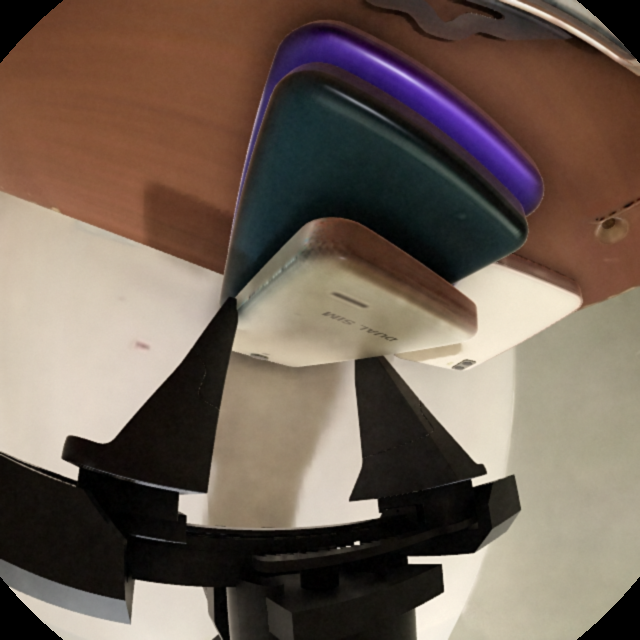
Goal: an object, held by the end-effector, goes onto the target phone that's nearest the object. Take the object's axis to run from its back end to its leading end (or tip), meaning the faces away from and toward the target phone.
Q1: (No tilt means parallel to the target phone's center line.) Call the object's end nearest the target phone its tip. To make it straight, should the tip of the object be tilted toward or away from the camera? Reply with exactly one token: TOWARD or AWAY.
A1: AWAY

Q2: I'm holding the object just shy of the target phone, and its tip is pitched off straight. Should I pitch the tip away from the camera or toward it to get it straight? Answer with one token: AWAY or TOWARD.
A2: AWAY

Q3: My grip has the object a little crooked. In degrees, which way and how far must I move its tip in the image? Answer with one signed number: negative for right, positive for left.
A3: -5°

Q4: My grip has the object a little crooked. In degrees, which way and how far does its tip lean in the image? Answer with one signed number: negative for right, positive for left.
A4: 5°

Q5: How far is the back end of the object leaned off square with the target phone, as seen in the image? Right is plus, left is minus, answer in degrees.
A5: 5°

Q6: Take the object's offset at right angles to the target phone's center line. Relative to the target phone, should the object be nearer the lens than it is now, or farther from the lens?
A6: Nearer

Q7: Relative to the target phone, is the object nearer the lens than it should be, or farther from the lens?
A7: Farther

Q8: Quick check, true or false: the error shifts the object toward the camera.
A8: False
